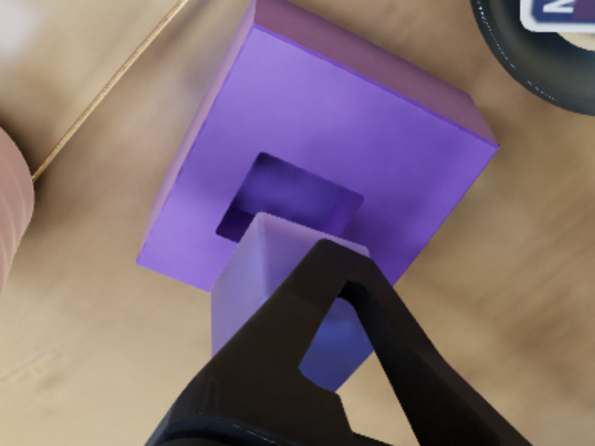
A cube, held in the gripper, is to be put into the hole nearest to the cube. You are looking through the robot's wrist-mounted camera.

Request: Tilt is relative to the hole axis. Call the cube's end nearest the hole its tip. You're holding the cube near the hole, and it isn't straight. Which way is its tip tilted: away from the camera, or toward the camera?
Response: toward

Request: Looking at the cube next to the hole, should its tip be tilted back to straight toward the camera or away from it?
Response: Its tip should be tilted back away from the camera.

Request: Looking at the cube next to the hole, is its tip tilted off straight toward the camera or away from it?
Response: Its tip is tilted off toward the camera.

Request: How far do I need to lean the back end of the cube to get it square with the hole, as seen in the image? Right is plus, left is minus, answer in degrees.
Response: -5°

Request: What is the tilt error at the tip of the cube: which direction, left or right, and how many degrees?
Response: Left, 5°
